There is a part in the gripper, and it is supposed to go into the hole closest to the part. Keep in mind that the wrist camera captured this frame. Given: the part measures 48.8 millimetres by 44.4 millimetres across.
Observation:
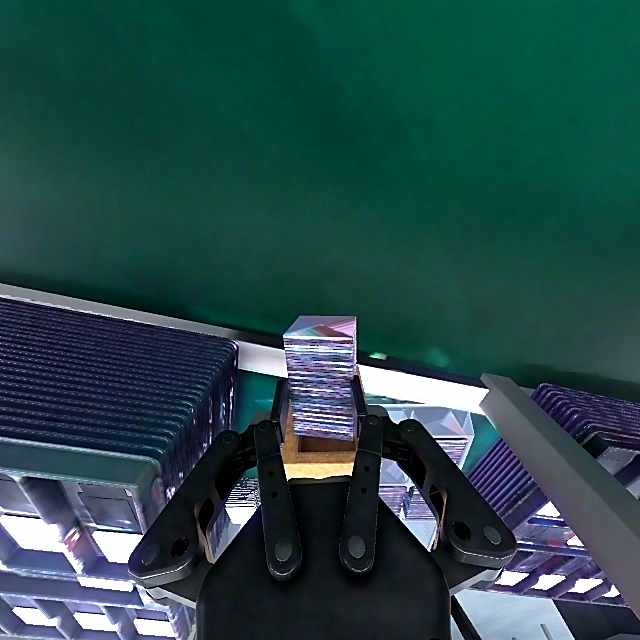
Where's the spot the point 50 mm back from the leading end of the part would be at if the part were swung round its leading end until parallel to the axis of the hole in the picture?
(326, 373)
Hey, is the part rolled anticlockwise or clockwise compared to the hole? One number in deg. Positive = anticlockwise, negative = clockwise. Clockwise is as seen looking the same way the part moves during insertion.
-10.8
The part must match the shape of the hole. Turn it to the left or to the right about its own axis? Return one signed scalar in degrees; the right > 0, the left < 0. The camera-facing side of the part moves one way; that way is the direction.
10.8
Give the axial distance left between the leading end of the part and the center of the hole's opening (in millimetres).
7.0 mm
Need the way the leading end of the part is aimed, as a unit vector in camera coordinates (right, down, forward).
[0.05, 0.94, 0.33]
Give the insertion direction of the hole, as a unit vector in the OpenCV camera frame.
[0.03, 0.90, 0.44]
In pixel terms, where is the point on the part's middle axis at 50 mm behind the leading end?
(324, 368)
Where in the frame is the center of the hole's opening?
(327, 427)
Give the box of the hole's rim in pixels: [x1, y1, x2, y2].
[297, 406, 359, 452]
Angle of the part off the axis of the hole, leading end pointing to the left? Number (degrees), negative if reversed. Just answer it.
-1.1
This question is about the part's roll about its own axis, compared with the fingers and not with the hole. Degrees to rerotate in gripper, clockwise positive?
-11.9°
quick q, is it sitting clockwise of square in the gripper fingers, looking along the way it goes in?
yes
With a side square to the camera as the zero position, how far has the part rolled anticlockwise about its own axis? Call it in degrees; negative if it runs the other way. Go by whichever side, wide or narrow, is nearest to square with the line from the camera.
-11.5
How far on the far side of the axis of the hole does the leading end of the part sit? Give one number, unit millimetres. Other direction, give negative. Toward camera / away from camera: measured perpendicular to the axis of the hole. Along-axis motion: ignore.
4.6
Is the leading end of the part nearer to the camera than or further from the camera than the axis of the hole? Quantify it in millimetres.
Further, 4.6 mm
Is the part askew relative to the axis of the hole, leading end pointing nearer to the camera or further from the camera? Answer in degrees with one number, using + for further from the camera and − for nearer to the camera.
-7.0
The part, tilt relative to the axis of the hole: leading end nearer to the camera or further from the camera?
Nearer
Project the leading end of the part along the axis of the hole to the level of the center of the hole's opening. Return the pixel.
(327, 423)
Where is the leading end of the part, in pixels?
(327, 417)
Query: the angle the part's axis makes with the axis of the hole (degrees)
7.1°
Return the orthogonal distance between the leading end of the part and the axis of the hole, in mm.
4.6 mm
